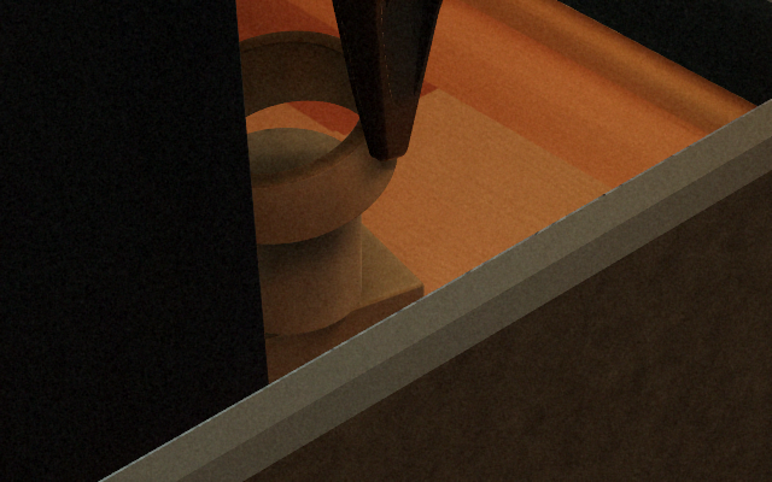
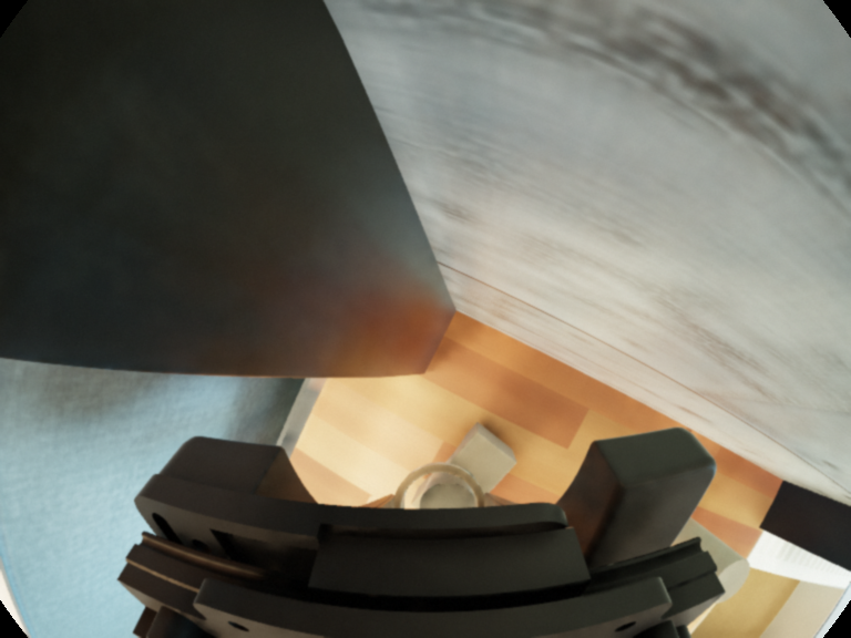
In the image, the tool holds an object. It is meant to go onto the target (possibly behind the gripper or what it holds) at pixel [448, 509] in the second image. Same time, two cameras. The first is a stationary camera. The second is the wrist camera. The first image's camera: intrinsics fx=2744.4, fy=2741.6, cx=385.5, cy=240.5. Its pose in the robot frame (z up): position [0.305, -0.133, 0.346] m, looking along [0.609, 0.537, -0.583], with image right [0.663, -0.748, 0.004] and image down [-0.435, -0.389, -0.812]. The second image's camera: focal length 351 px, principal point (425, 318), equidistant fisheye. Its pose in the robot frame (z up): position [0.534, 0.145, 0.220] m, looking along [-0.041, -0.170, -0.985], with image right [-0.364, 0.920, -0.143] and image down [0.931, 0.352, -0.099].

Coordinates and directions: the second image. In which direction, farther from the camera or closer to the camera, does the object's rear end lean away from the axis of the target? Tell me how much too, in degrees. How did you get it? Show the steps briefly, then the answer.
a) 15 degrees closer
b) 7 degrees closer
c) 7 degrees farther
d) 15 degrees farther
Leading end at (439, 503)
10 mm back along its center line: (439, 506)
If it were straight, that would be at (437, 511)
The difference has a component of 5.0 px closer to the camera
At about 1.94 px/mm, that's 5.0 / 1.94 = 2.6 mm
Its rear end leans asin(2.6 / 10) = 15° that way, so its leading end points farther from the camera
Answer: a
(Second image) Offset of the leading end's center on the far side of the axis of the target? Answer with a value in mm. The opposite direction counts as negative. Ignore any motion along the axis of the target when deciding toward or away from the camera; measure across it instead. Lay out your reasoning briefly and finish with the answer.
The second image: leading end at (439, 503), target at (448, 509)
The first image: leading end at (290, 164), target at (284, 168)
Let g be the gap along the axis, d the offset away from the second image's camera, and s the offset to the right in the second image
s ≈ -4.7 mm
In the second image it looks -2.2 mm out along the axis: 0.43 g + 0.9 d + 0.03 s = -2.2
In the first image it looks 0.7 mm out along the axis: 0.83 g + 0.47 d + 0.31 s = 0.7
Solving: g = 5.3 mm, d = -4.8 mm
Answer: -4.8
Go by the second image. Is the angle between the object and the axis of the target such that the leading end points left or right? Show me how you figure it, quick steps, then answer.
Leading end at (439, 503)
10 mm back along its center line: (439, 506)
If it were straight, that would be at (437, 511)
The difference has a component of 1.2 px right
At about 2.25 px/mm, that's 1.2 / 2.25 = 0.5 mm
Its rear end leans asin(0.5 / 10) = 3° that way, so its leading end points left
Answer: Left
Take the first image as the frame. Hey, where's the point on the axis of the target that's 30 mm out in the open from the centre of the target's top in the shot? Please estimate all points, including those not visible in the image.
(281, 31)
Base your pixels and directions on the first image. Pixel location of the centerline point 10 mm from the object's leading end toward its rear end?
(279, 126)
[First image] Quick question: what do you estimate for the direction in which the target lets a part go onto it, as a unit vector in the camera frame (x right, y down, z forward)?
[0.00, 0.81, 0.58]
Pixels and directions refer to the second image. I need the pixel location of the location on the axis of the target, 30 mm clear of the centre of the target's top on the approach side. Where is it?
(441, 538)
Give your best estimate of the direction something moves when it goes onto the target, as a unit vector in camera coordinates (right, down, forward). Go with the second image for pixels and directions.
[0.14, 0.10, 0.98]
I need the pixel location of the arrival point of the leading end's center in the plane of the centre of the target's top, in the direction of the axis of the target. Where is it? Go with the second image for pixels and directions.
(440, 498)
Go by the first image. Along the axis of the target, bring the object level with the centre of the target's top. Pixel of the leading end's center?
(291, 189)
